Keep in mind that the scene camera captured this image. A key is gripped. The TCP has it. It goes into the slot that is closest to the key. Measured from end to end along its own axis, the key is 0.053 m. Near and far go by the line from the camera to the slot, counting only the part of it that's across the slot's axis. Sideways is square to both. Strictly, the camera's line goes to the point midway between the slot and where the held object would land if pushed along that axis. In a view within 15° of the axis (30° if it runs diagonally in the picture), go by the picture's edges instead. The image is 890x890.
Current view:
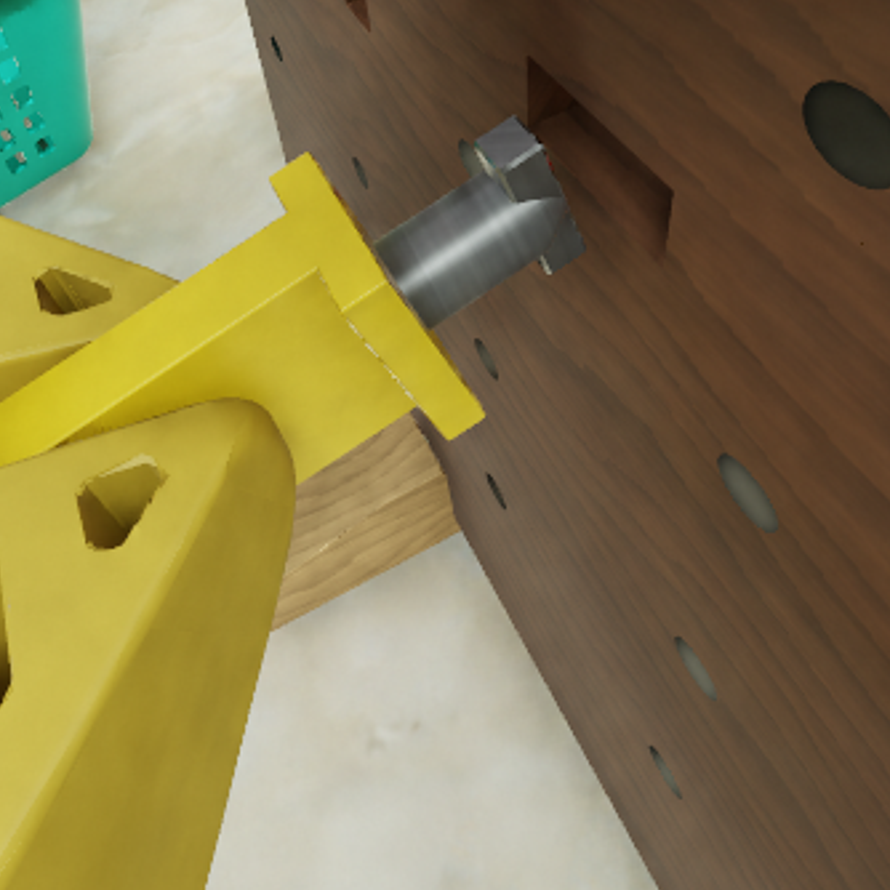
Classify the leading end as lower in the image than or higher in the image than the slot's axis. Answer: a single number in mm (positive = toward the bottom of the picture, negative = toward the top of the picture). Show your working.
Leading end at [553, 184], slot at [592, 154]
Gap along the axis ≈ 4.3 mm
Pushed straight in, it lands at [598, 164]
Its miss has a component of 11.4 px toward the bottom of the picture
Scale that way ≈ 12.77 px/mm
Offset = 11.4 / 12.77 = 0.9 mm
Answer: 0.9
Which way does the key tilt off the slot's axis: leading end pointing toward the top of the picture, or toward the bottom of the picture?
Up
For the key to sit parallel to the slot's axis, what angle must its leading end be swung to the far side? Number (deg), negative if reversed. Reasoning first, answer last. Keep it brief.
If it were straight, the key would be seen about 68° from end-on
It's seen about 81° from end-on
Its back end leans 81 - 68 = 13° to the far side, so its leading end points to the near side
Answer: 13
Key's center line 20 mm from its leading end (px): [347, 321]
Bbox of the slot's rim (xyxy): [527, 53, 675, 268]
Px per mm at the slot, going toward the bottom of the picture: 12.7
